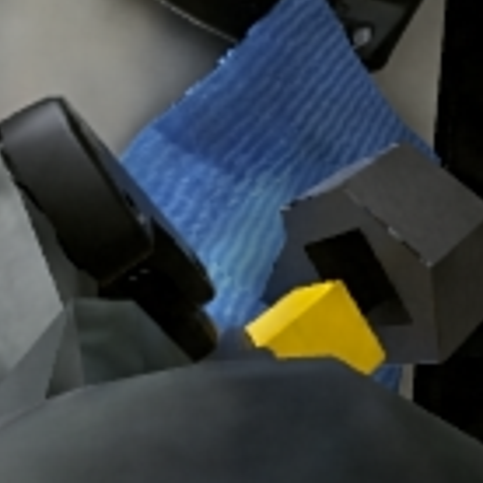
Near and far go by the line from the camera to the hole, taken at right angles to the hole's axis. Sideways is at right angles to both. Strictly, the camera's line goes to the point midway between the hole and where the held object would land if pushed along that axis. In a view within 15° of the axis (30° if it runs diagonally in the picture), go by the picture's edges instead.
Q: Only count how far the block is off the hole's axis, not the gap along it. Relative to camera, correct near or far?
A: Near
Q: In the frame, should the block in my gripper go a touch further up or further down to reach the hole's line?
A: up
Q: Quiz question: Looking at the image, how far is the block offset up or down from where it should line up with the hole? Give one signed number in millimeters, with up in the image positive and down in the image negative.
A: -6 mm
